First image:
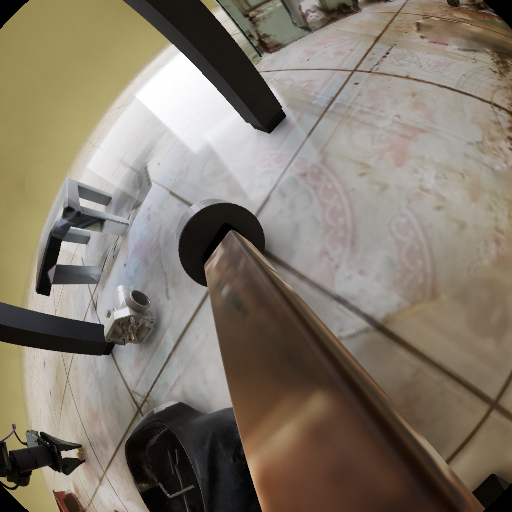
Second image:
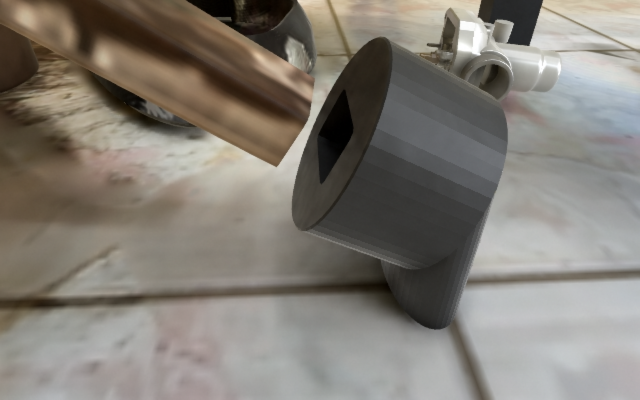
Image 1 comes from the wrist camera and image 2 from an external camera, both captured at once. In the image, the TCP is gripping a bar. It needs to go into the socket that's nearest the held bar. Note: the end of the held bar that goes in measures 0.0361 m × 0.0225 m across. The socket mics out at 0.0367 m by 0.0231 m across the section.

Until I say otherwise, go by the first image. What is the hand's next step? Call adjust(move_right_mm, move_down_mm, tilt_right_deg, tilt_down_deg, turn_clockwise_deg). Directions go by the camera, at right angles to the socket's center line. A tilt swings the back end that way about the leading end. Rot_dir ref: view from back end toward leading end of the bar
adjust(-0.3, -2.2, 6, 0, -2)
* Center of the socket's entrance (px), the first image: (223, 248)
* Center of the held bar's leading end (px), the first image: (228, 255)
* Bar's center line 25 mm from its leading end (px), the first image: (234, 268)
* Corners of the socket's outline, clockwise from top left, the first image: (224, 221), (247, 236), (222, 273), (199, 260)
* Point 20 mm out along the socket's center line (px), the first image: (230, 255)
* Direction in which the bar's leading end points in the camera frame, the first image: [-0.25, -0.31, 0.92]
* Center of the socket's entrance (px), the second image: (333, 134)
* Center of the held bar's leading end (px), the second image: (296, 120)
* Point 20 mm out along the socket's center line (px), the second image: (281, 111)
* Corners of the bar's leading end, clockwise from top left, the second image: (315, 75), (309, 119), (274, 171), (286, 121)
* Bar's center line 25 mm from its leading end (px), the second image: (231, 82)
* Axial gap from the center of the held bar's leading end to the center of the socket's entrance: 13.6 mm
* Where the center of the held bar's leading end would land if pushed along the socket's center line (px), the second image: (330, 135)
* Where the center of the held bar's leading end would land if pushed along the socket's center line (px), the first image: (224, 250)
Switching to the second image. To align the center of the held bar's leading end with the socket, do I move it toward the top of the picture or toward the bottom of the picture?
Up
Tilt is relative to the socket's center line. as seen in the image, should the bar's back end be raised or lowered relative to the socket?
it should be lowered.
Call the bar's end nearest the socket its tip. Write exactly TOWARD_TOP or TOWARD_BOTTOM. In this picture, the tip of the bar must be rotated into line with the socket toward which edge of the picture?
TOWARD_TOP
